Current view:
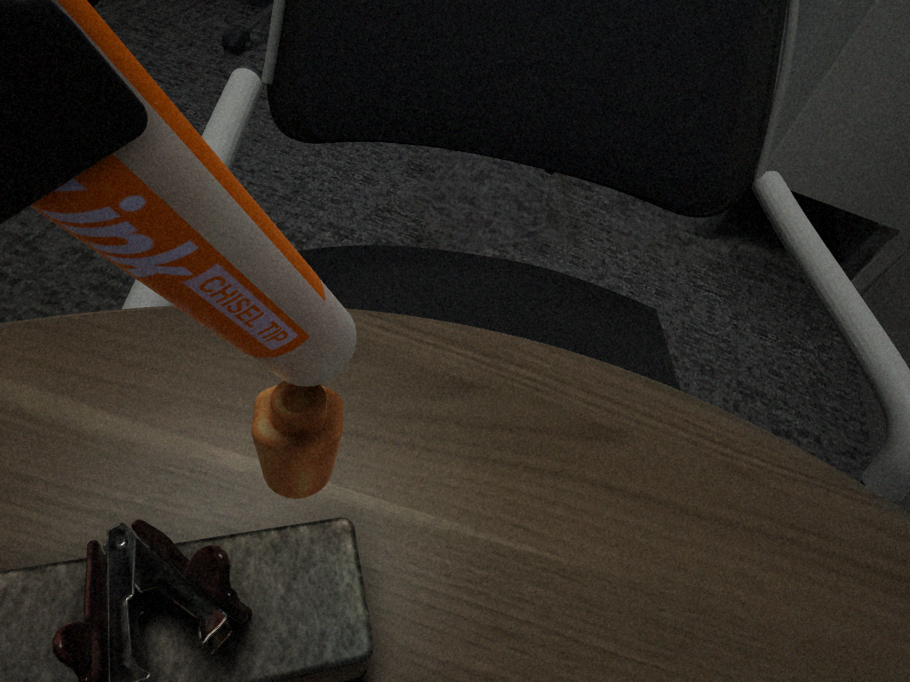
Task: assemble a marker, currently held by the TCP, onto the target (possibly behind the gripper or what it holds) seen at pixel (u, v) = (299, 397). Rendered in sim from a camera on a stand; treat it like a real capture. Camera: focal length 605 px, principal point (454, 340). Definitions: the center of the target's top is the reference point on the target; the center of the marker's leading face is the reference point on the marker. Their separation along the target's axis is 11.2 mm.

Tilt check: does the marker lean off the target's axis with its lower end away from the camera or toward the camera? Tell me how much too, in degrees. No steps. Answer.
Away, 17 degrees
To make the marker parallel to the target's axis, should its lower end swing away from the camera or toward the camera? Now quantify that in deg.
Toward, 17 degrees
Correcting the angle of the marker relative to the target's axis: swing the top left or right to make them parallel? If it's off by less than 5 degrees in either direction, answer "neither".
Right
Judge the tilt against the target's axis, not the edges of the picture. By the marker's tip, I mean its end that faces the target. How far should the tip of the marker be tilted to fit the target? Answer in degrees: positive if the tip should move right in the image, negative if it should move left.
-24°
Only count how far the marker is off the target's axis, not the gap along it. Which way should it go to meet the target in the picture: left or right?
Left
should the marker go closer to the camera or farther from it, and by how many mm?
closer to the camera, 4.9 mm
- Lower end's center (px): (312, 342)
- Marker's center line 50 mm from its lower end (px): (139, 186)
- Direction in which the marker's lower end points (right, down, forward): [0.18, 0.36, 0.92]
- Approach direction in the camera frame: [-0.20, 0.64, 0.75]
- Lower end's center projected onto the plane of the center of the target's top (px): (311, 377)
